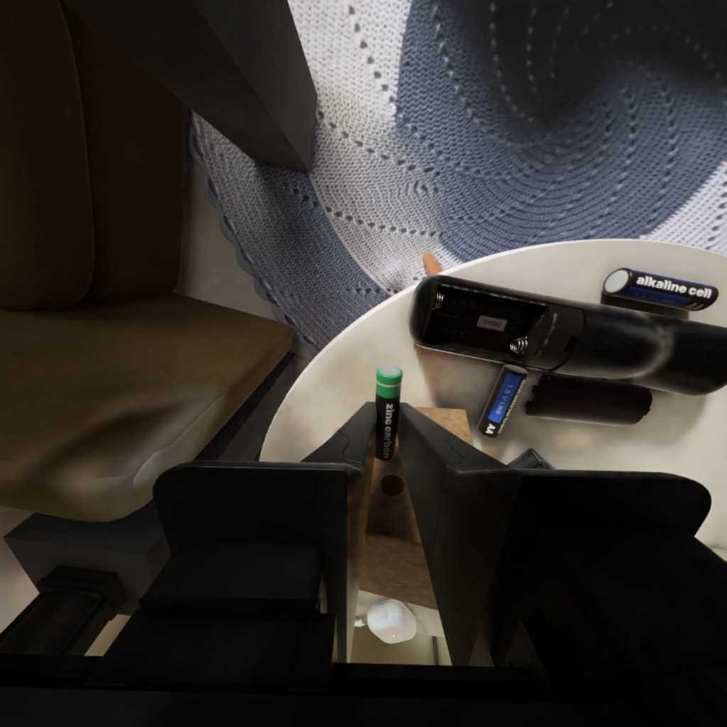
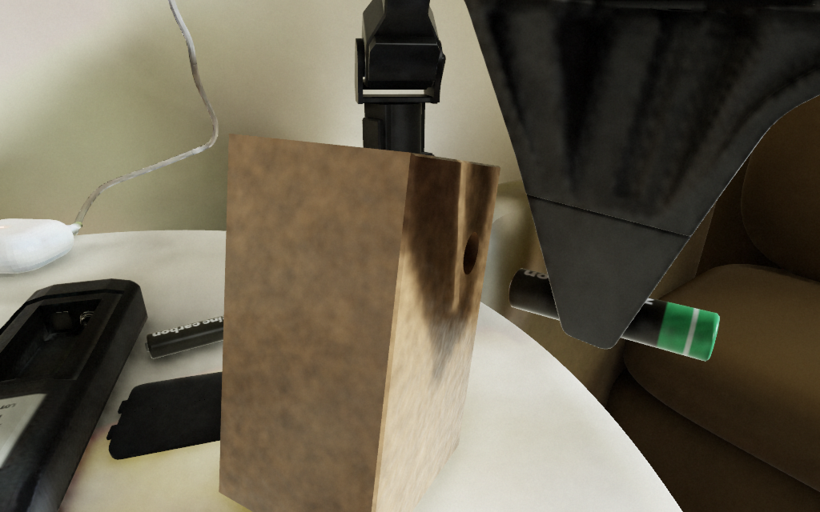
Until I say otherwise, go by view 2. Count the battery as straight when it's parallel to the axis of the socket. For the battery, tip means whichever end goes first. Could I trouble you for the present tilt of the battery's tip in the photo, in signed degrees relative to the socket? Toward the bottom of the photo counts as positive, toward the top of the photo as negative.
-2°
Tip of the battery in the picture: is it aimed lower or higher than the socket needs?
higher
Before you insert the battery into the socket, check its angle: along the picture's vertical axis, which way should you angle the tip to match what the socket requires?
Down
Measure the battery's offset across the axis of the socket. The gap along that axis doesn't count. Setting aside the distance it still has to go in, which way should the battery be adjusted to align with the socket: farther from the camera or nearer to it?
Nearer
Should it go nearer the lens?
Yes
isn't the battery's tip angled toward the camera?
no
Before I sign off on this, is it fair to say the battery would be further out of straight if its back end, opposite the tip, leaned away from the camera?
No
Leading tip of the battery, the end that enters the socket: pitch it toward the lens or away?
Toward the lens
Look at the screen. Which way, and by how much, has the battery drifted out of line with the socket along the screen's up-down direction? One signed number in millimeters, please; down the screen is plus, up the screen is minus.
+6.1 mm
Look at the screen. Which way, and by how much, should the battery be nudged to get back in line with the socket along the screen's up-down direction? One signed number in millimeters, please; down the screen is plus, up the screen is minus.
-6.1 mm
